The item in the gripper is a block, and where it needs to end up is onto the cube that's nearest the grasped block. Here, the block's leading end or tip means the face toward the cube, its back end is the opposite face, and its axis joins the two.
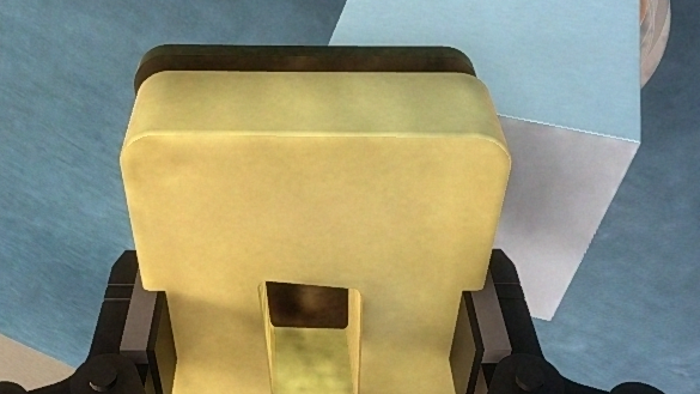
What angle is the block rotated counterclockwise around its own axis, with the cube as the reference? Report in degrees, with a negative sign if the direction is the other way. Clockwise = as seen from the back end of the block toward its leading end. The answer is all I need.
2

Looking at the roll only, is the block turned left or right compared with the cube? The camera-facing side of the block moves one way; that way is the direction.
left

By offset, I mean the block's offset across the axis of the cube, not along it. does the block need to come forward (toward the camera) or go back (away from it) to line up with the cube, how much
forward, 4 mm

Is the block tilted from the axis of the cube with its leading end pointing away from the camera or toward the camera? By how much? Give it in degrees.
away, 11 degrees

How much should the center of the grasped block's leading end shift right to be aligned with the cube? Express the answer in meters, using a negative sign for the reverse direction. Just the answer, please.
0.031

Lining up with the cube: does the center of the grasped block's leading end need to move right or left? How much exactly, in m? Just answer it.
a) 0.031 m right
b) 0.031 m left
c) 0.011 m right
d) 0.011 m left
a

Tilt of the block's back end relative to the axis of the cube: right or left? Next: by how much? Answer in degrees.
right, 15 degrees

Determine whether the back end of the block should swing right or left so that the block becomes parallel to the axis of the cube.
left
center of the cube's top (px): [444, 213]
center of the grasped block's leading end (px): [304, 241]
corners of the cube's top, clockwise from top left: [310, 77], [643, 142], [552, 323], [306, 262]
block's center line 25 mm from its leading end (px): [305, 321]
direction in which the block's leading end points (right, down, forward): [0.01, -0.64, 0.76]
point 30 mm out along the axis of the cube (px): [423, 313]
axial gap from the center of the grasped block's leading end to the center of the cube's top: 0.018 m
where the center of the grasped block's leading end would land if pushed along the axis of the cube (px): [323, 189]
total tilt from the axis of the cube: 19 degrees
